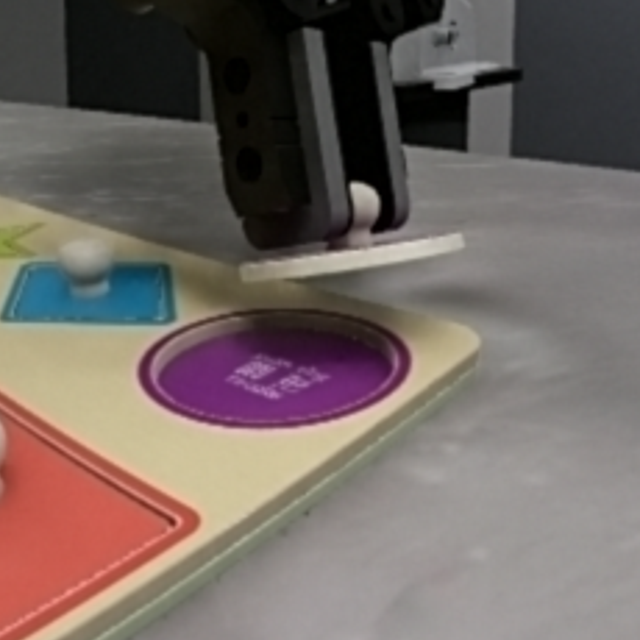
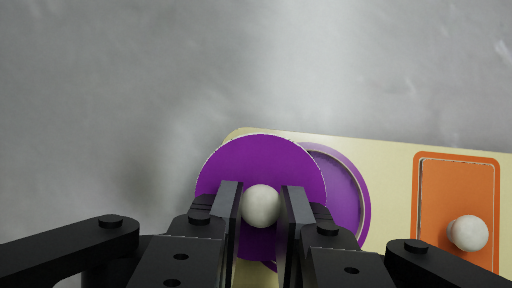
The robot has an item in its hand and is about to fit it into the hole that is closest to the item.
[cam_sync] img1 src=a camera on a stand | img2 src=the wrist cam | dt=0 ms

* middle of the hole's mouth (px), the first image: (274, 359)
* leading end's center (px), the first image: (353, 265)
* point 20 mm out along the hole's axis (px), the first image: (267, 253)
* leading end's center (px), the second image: (260, 196)
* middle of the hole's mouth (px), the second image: (306, 209)
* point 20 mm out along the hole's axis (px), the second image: (324, 211)
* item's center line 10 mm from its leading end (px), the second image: (260, 205)
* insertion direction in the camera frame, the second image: [-0.18, 0.11, 0.98]
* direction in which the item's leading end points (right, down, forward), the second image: [0.00, -0.16, 0.99]
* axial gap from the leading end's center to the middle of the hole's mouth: 13 mm
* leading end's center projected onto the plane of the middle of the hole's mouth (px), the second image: (253, 196)
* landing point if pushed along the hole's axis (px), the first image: (354, 328)

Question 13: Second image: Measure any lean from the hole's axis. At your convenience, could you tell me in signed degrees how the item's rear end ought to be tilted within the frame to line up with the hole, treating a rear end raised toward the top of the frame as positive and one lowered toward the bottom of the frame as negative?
+16°

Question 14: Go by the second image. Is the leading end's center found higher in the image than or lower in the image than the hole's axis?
higher

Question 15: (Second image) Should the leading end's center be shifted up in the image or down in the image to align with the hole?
down

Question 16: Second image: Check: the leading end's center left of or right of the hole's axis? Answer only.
left

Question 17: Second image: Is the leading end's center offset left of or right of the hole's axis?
left

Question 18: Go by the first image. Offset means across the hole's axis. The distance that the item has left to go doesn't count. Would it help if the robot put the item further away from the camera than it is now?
No

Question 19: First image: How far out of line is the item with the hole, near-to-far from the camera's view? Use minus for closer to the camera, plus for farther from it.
+13 mm

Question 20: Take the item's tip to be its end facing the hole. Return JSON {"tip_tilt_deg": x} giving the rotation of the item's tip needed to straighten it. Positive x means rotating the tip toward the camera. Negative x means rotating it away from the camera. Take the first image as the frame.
{"tip_tilt_deg": -17}
